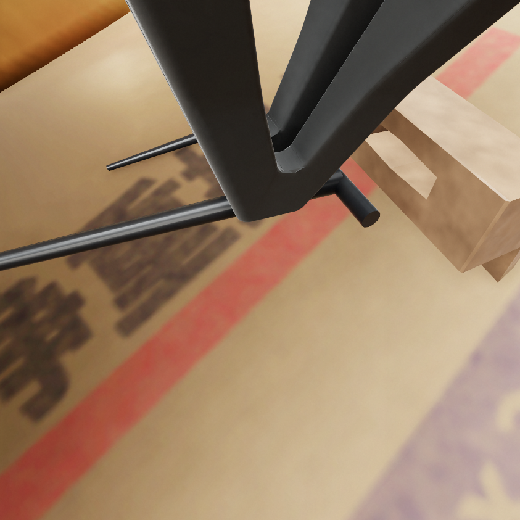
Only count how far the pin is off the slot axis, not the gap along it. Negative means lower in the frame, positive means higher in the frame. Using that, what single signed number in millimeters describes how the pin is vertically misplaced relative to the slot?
-2.9 mm
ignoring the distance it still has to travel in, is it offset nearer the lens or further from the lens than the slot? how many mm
nearer the lens, 8.5 mm
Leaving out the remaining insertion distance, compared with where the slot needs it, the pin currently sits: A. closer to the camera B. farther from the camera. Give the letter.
A
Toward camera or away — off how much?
8.5 mm toward the camera.
